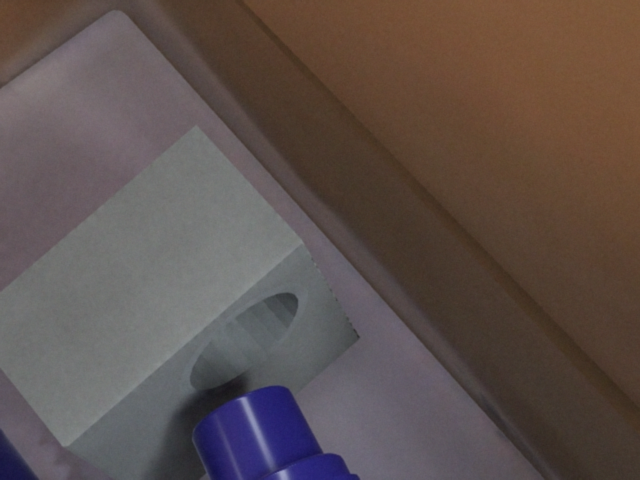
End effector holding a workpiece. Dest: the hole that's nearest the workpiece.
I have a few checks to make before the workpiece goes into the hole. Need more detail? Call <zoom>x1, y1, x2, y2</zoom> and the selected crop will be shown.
<zoom>0, 180, 300, 480</zoom>
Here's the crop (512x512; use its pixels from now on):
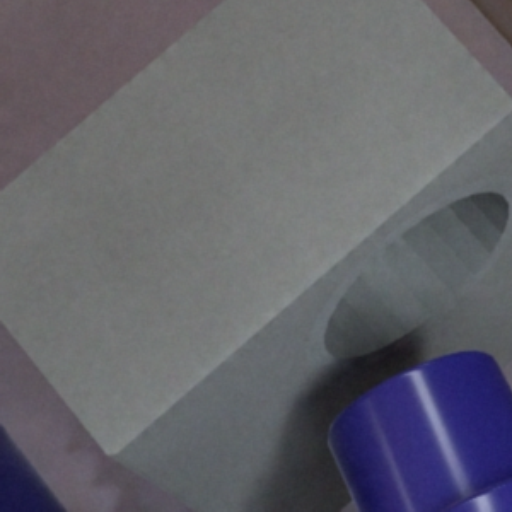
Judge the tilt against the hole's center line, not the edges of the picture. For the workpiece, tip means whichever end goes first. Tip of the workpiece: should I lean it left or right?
Left.
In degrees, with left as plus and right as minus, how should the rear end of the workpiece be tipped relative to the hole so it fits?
-14°
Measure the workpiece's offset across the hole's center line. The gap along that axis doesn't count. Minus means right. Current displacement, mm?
11.0 mm
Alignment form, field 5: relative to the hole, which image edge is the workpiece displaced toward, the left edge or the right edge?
Left edge
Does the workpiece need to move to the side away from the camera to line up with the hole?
No
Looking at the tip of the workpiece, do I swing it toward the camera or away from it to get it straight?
Away
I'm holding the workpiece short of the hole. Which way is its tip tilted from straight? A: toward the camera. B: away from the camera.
A
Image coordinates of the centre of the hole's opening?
[417, 276]
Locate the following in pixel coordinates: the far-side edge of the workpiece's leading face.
[426, 410]
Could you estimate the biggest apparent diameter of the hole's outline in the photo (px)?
236
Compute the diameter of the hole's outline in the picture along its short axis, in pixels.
81
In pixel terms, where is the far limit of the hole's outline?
[442, 307]
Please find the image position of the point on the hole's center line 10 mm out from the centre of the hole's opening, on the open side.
[465, 330]
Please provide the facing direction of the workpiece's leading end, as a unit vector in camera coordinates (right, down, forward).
[-0.44, -0.84, 0.32]
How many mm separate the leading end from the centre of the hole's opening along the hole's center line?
10.8 mm
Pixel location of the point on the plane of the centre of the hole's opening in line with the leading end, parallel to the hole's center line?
[358, 335]
